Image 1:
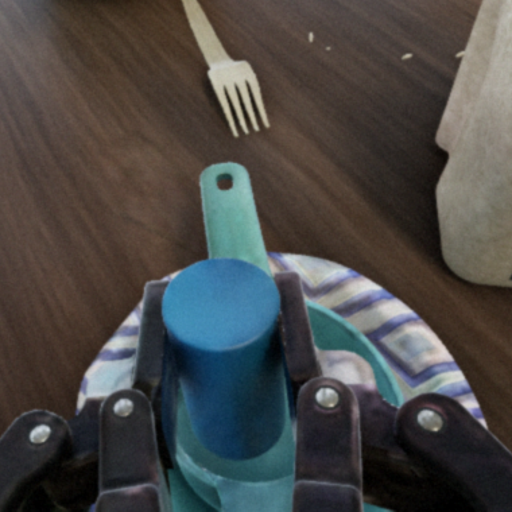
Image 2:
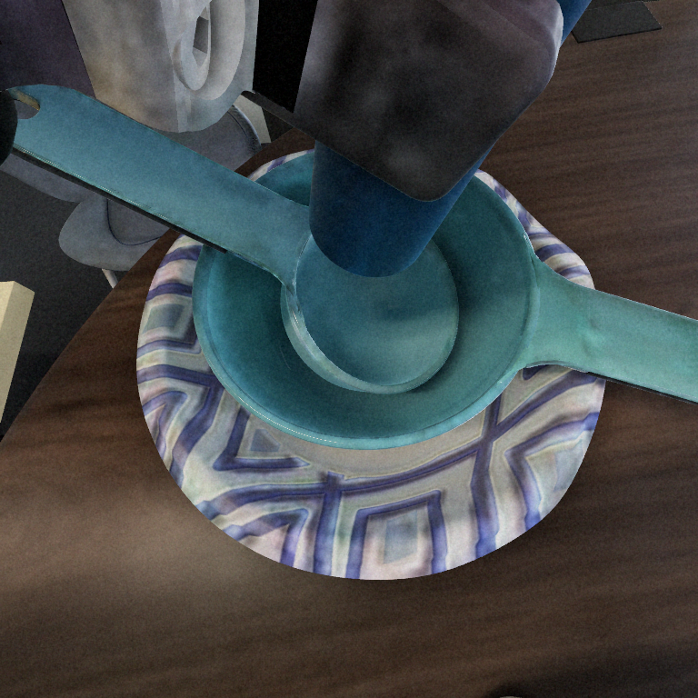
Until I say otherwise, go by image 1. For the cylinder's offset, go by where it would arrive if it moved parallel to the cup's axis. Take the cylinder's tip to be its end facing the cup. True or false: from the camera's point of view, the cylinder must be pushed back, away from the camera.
True

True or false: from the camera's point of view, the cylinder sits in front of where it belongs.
True

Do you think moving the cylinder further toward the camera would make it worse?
Yes

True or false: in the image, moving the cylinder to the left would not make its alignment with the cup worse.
False

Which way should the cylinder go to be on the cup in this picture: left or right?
right

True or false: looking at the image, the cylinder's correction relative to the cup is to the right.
True

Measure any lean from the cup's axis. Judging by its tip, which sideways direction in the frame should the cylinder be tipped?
Left

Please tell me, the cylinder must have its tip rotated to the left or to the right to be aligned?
To the left.

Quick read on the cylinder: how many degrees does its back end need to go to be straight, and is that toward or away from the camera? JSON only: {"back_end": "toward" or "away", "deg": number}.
{"back_end": "toward", "deg": 12}

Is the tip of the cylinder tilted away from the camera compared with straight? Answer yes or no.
no
